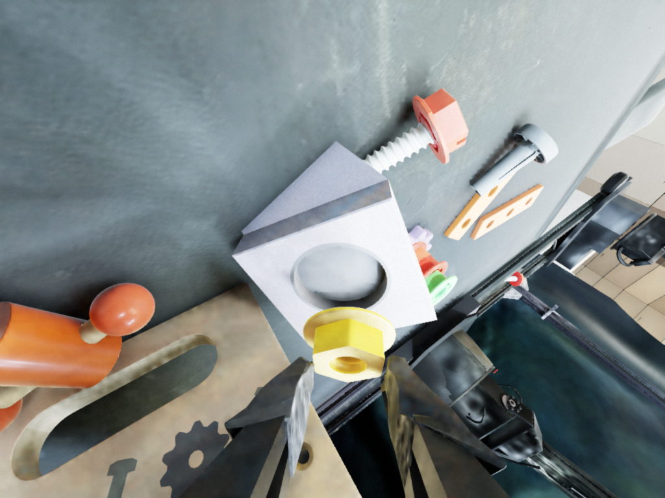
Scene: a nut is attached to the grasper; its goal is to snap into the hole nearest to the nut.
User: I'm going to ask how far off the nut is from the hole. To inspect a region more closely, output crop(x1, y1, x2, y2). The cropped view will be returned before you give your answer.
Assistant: crop(270, 170, 500, 400)
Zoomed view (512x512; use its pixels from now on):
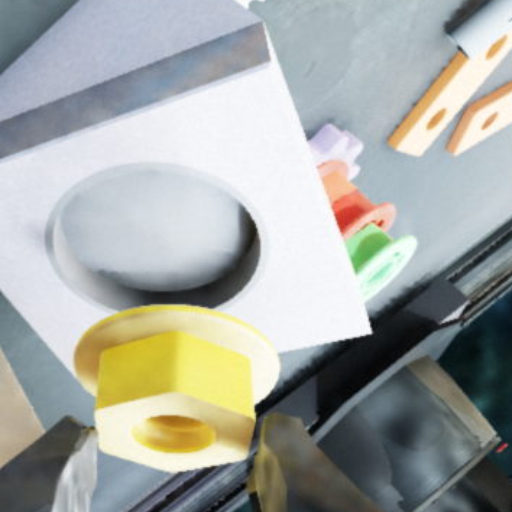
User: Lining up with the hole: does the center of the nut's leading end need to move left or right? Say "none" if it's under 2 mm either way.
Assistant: Left
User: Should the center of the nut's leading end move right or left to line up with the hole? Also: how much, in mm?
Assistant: 5 mm left
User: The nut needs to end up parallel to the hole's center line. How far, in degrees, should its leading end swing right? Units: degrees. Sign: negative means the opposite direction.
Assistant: 1
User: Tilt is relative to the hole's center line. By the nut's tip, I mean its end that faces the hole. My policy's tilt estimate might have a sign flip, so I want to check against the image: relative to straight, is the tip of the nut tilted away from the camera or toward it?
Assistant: The tip is tilted toward the camera.
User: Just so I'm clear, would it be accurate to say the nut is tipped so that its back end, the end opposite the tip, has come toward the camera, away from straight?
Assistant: No
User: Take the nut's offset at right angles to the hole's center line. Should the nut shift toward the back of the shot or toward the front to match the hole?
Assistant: Toward the front
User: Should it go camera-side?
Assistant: Yes.
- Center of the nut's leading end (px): [175, 362]
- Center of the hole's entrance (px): [155, 251]
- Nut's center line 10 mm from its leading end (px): [173, 419]
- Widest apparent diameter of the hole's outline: 208 px
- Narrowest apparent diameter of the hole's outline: 148 px
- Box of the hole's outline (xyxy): [53, 169, 260, 318]
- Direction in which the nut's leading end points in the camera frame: [0.07, -0.67, 0.74]
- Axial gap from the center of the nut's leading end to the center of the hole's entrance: 22 mm
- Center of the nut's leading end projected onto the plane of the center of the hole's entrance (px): [178, 267]
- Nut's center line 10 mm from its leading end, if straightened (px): [173, 416]
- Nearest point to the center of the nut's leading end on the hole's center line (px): [148, 345]
